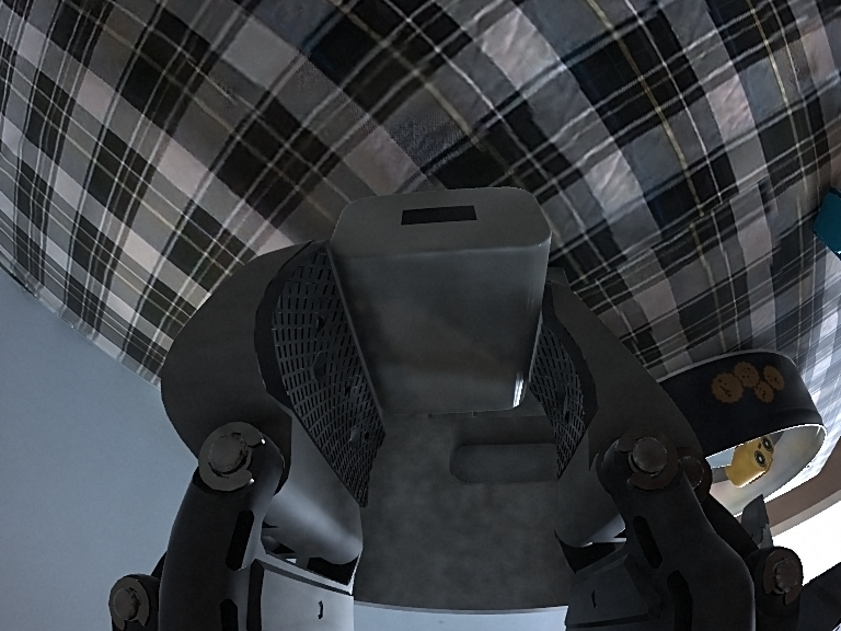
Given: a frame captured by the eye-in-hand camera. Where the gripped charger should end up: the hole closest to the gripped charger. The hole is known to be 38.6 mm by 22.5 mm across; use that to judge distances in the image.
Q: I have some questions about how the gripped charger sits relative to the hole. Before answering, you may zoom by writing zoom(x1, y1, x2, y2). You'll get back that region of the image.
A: zoom(270, 110, 700, 540)
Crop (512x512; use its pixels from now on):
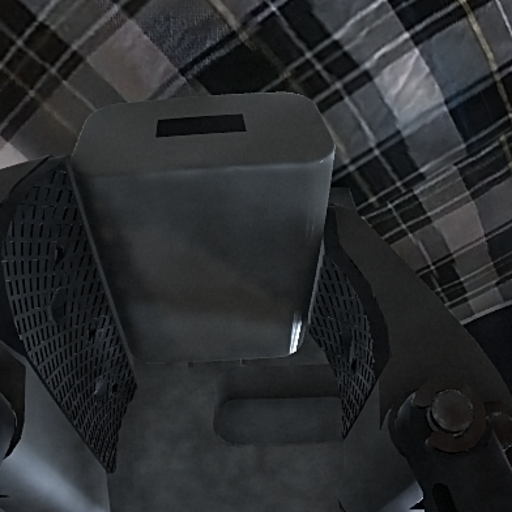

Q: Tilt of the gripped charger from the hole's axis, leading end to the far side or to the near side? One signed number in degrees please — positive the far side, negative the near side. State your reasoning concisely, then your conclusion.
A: If it were straight, the gripped charger would be seen about 33° from end-on
It's seen about 31° from end-on
Its tail end leans 33 - 31 = 2° to the near side, so its leading end points to the far side
=> +2

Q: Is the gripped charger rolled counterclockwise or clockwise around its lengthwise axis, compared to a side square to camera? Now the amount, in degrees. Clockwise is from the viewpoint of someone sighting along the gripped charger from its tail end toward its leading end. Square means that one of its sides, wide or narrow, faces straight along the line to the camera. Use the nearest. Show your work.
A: Across its leading end, its midline runs from (189, 359) to (245, 357)
Square to the camera, that would run from (189, 360) to (245, 356)
So it's rolled about 1° clockwise
=> Clockwise, 1°

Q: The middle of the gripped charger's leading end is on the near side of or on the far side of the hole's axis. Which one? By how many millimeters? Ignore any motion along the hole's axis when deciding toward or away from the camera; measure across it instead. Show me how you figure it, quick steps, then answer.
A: Leading end at (217, 358), hole at (291, 402)
Gap along the axis ≈ 8.2 mm
Pushed straight in, it lands at (218, 375)
Its miss has a component of 25.5 px to the far side
Scale that way ≈ 3.38 px/mm
Offset = 25.5 / 3.38 = 7.5 mm
=> Far side, 7.5 mm

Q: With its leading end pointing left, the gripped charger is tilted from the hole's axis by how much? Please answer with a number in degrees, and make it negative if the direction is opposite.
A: +1

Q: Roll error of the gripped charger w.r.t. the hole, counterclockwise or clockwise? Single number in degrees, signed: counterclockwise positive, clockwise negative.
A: +4

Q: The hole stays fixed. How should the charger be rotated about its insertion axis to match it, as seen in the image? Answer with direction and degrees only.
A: clockwise 4 degrees

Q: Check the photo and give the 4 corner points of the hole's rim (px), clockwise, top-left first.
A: (216, 366), (360, 362), (372, 439), (212, 444)

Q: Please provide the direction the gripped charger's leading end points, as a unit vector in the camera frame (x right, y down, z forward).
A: [0.10, 0.71, 0.69]

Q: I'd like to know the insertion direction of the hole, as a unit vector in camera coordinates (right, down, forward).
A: [0.11, 0.74, 0.67]

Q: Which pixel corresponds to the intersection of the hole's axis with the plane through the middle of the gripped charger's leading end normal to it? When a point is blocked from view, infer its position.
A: (294, 386)

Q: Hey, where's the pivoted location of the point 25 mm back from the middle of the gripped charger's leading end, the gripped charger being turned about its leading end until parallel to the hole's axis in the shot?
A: (211, 291)

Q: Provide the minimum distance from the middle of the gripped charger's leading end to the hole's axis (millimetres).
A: 20.3 mm
